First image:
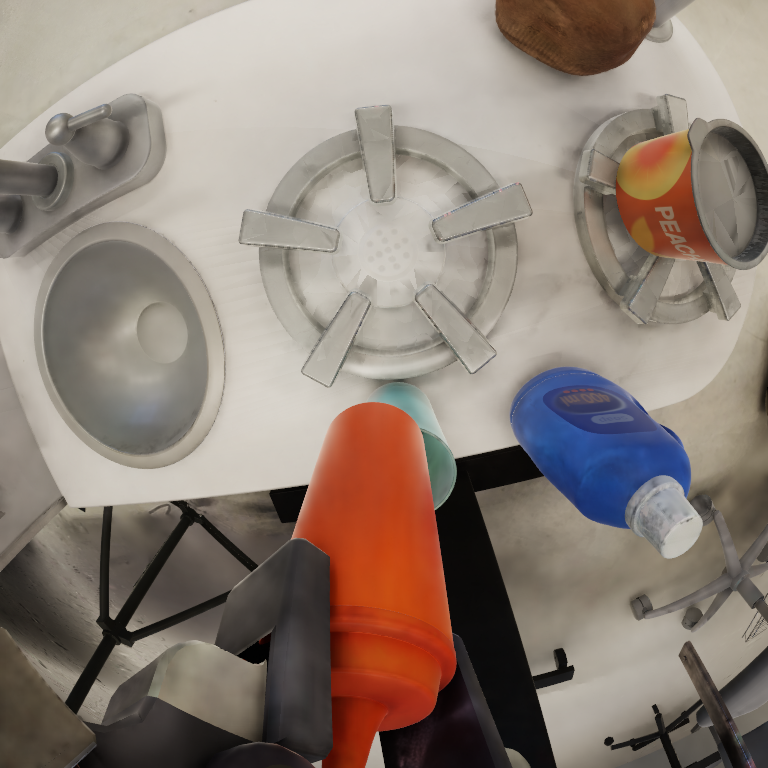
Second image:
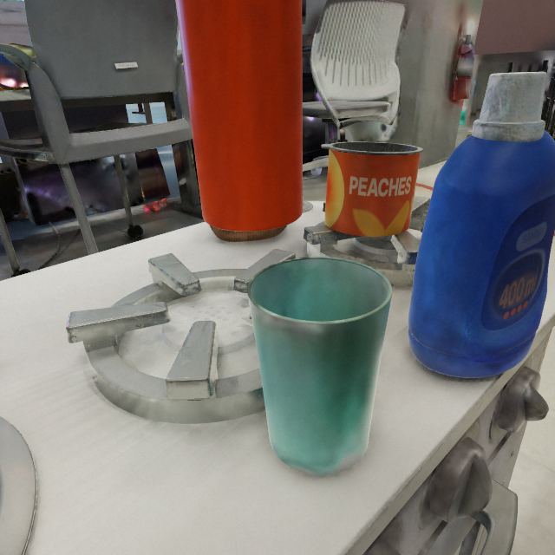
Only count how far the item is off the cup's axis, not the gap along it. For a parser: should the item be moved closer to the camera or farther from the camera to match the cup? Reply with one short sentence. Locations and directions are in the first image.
It should be moved farther from the camera.
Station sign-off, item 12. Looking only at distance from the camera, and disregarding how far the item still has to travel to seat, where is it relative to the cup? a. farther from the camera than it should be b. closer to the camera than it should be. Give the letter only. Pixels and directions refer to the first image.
b
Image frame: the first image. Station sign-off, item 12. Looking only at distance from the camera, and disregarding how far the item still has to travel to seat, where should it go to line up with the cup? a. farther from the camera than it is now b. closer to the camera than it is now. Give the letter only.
a
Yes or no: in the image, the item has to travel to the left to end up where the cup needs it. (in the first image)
No
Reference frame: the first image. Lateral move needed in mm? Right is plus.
9.9 mm
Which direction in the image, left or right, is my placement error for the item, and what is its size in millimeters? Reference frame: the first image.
Left, 9.9 mm
